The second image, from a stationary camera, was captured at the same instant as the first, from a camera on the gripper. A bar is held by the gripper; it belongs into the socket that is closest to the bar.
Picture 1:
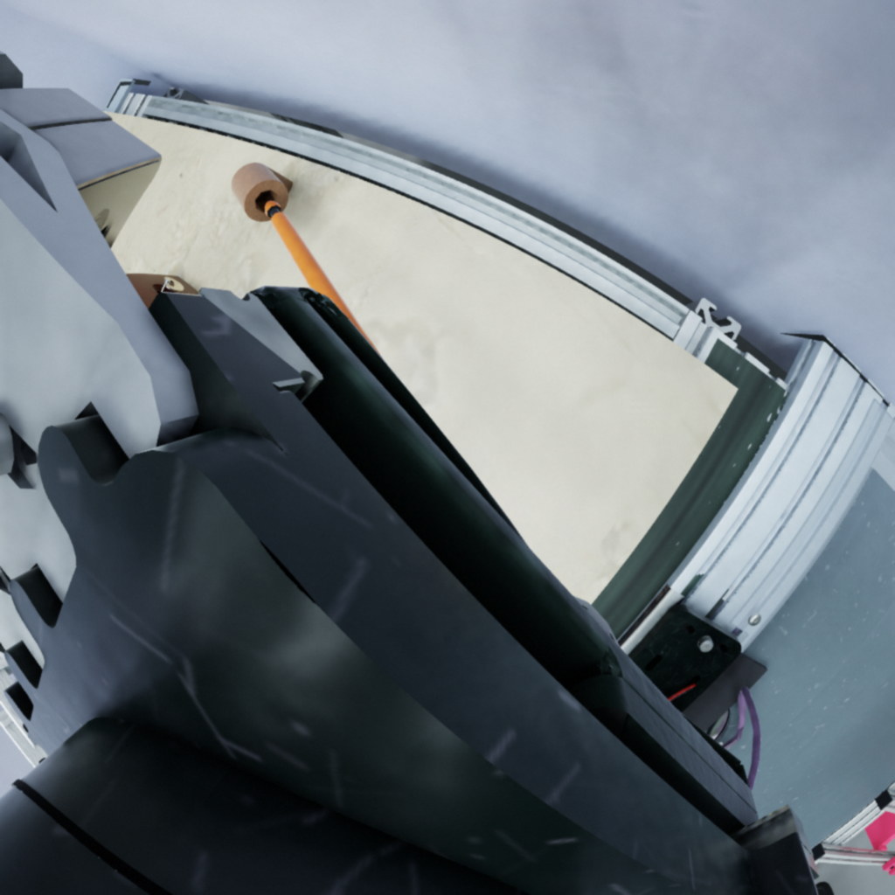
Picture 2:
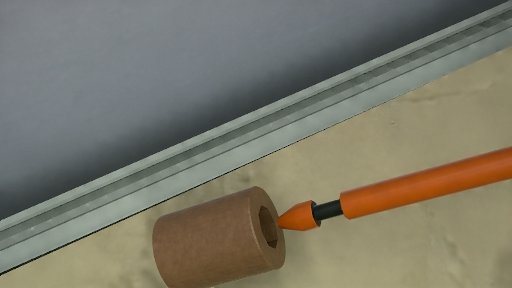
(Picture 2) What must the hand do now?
It's lined up and straight, so guide it straight in.
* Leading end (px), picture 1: (268, 203)
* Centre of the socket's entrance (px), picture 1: (266, 201)
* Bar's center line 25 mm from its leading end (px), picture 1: (279, 219)
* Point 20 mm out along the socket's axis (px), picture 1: (275, 213)
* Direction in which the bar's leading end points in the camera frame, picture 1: [-0.52, -0.76, 0.40]
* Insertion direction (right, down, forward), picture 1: [-0.56, -0.74, 0.38]
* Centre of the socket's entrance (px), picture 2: (268, 226)
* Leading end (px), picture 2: (278, 223)
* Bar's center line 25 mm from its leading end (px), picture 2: (347, 205)
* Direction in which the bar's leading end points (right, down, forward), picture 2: [-0.89, 0.28, 0.35]
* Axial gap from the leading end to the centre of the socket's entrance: 3.9 mm
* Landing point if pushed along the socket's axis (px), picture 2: (268, 226)
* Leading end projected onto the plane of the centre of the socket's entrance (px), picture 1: (267, 201)
